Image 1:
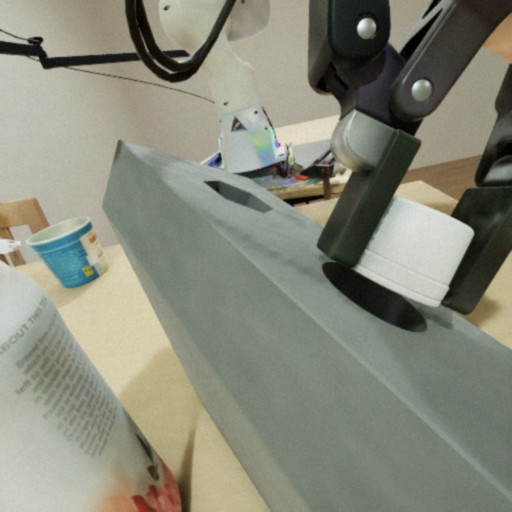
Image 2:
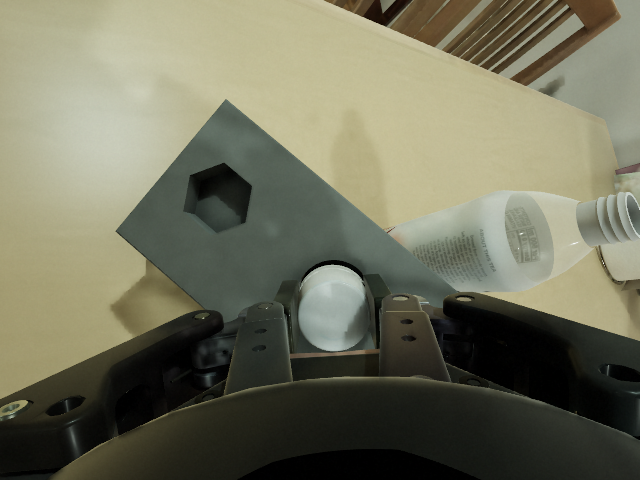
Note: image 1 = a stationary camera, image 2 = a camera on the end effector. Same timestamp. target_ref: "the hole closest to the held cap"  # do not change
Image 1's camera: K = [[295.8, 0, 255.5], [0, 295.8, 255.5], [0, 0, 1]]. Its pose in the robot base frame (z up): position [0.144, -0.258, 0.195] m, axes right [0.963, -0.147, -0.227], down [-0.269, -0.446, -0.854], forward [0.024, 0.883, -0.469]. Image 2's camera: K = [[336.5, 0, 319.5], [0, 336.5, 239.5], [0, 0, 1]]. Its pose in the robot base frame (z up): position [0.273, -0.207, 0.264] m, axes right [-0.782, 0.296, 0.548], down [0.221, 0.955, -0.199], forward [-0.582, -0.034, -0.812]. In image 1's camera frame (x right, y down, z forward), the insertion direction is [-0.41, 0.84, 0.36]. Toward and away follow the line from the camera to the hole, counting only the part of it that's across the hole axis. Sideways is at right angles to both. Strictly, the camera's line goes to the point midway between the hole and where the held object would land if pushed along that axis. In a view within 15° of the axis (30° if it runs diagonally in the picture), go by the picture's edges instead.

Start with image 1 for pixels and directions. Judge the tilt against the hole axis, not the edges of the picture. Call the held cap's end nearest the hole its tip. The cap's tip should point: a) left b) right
a
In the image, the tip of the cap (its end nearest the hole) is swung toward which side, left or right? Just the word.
right
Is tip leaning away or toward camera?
toward
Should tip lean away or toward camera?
away
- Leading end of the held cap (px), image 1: (383, 279)
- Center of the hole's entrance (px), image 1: (372, 292)
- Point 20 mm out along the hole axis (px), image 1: (409, 239)
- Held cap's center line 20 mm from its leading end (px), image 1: (416, 221)
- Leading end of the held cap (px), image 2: (332, 299)
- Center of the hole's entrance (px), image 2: (333, 297)
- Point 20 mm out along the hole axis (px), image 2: (333, 305)
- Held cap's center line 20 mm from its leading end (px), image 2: (333, 314)
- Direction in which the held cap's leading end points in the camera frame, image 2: [0.02, -0.12, 0.99]
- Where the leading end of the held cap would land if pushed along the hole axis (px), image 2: (332, 297)
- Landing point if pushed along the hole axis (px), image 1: (374, 293)
